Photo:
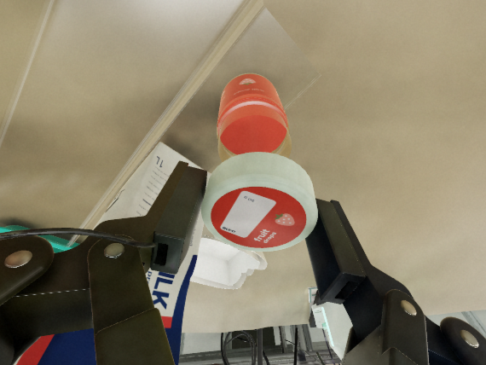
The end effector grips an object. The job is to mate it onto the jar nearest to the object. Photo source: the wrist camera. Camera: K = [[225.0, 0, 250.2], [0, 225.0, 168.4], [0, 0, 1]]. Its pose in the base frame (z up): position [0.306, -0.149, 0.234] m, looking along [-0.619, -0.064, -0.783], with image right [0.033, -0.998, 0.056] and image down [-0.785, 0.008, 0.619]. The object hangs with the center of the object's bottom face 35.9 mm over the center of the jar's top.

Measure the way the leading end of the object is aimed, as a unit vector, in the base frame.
[0.01, -0.12, -0.99]

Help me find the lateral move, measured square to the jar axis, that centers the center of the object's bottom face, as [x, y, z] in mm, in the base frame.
[4.4, 0.1, 0.0]

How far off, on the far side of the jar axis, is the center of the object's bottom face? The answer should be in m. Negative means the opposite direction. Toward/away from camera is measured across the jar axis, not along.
0.0044

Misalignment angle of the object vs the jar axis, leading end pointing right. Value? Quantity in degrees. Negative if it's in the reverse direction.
7

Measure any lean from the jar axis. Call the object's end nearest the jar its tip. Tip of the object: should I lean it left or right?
Left.

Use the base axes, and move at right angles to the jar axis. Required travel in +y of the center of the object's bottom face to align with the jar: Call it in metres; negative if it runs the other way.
0.0001
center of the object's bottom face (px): (259, 194)
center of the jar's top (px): (255, 149)
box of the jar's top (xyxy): [218, 115, 291, 177]
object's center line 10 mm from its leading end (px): (258, 208)
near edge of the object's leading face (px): (254, 151)
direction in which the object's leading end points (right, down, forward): [0.06, -0.63, 0.78]
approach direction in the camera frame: [-0.06, -0.62, 0.78]
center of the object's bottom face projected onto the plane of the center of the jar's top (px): (254, 155)
